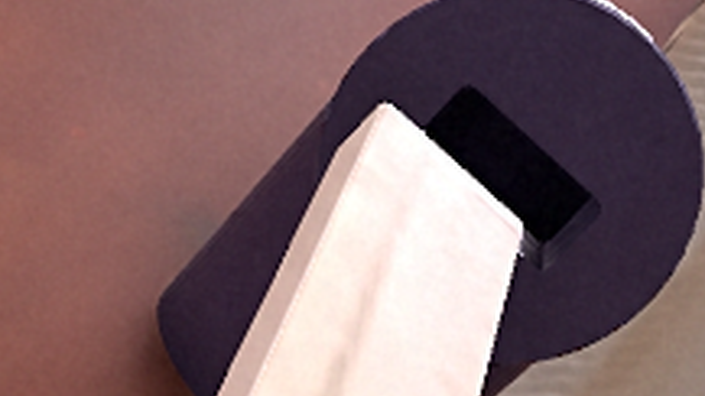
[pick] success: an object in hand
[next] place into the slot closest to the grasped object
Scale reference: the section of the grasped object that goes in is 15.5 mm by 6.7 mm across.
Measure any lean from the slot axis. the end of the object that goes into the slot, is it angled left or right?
right
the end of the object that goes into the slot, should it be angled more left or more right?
left
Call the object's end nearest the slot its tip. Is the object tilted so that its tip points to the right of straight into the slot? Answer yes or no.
yes
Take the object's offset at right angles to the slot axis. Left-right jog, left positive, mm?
-5.4 mm
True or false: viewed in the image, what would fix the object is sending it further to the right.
True
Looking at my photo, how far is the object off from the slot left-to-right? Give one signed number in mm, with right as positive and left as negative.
-5.4 mm
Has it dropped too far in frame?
No
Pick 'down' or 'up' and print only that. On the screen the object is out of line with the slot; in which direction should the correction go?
down
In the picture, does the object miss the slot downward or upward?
It misses upward in the picture.
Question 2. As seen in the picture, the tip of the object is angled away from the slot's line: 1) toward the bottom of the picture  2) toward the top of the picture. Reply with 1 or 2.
2
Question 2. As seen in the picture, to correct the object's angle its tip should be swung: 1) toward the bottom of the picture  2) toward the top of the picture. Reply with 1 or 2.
1
